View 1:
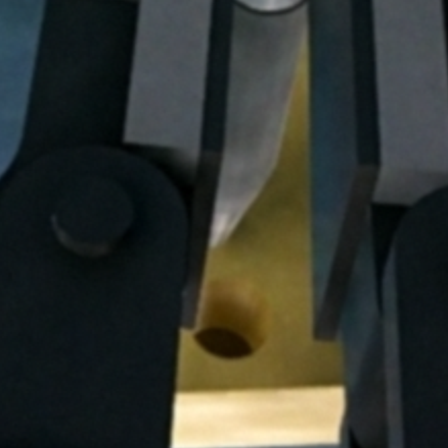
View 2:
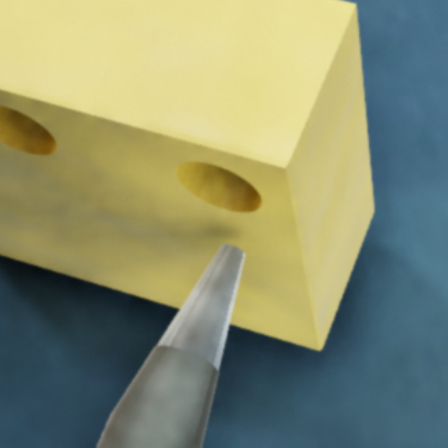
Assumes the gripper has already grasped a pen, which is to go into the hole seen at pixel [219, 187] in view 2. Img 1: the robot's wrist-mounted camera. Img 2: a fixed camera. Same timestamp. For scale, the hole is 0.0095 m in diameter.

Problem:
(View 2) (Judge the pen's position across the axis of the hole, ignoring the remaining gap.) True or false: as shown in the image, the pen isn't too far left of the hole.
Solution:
True
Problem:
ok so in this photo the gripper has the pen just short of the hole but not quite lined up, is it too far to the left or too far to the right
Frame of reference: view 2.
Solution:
too far to the right
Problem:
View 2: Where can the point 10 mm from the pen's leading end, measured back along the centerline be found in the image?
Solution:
(197, 334)
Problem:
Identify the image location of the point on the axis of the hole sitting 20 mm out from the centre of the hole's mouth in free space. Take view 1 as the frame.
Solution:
(248, 248)
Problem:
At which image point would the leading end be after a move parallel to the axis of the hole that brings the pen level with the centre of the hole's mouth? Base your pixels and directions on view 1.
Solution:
(211, 244)
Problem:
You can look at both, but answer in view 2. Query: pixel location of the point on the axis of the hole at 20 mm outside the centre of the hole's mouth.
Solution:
(139, 362)
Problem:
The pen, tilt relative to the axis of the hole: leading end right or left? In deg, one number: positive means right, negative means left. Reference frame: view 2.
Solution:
-1
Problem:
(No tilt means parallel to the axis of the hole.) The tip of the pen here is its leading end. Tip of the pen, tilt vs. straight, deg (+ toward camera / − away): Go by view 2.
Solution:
2°
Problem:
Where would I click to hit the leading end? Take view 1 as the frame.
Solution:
(213, 235)
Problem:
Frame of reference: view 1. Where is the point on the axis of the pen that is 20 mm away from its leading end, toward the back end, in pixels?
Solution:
(230, 154)
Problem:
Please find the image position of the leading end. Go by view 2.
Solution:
(233, 250)
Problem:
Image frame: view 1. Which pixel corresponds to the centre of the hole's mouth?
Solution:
(229, 318)
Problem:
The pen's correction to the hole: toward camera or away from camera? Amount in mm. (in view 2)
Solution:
Toward camera, 8.0 mm.
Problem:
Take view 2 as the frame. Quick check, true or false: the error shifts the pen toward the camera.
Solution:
False
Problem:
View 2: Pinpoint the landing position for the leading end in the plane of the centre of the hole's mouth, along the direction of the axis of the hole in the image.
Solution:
(241, 230)
